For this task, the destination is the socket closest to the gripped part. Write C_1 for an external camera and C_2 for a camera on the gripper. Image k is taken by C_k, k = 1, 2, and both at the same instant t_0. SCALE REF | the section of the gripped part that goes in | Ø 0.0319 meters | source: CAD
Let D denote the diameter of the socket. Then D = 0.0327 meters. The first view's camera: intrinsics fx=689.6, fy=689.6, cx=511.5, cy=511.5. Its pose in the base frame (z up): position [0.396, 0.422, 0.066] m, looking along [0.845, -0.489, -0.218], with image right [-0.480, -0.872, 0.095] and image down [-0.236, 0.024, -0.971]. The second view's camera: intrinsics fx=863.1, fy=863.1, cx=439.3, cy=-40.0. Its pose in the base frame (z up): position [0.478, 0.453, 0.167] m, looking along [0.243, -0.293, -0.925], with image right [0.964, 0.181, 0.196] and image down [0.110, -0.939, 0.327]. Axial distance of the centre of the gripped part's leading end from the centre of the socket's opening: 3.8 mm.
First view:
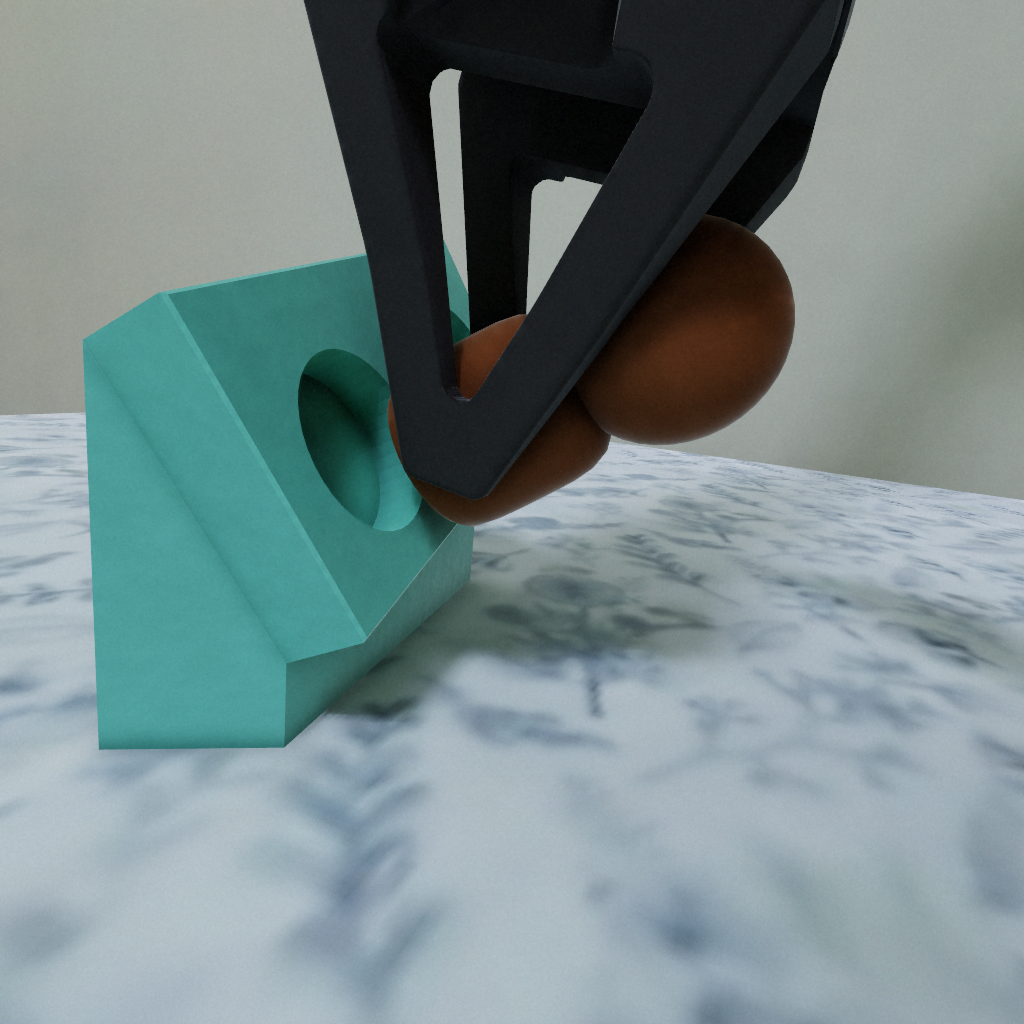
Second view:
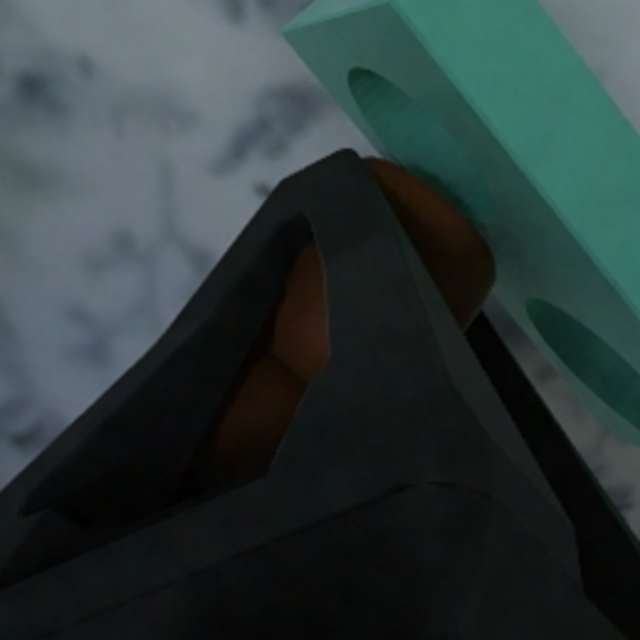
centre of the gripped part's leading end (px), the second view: (426, 214)
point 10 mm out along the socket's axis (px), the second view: (374, 191)
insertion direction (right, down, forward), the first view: [-0.87, 0.28, 0.40]
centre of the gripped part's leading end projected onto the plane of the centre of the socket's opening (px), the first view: (418, 460)
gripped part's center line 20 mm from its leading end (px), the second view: (349, 314)
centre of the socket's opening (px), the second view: (419, 146)
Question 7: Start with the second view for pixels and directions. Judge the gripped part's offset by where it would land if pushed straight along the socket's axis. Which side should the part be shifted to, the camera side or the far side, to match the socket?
The camera side, 12.5 mm.
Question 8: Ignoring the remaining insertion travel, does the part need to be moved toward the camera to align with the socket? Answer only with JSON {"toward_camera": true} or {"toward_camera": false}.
{"toward_camera": true}
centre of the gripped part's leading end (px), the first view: (435, 454)
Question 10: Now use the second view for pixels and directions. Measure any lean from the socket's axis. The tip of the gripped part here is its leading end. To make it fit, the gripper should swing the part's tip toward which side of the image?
Right
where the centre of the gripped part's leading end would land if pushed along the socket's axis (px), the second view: (442, 198)
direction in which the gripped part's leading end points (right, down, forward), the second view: [0.60, -0.64, 0.48]
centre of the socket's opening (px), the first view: (367, 439)
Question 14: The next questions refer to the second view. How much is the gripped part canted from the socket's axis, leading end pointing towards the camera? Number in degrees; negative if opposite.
-3
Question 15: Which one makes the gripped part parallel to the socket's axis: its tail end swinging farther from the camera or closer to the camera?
farther
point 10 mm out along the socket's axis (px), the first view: (415, 419)
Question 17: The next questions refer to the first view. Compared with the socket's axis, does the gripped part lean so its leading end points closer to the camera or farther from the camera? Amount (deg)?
3° closer
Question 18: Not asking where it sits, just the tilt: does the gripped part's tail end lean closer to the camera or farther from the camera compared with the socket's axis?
farther
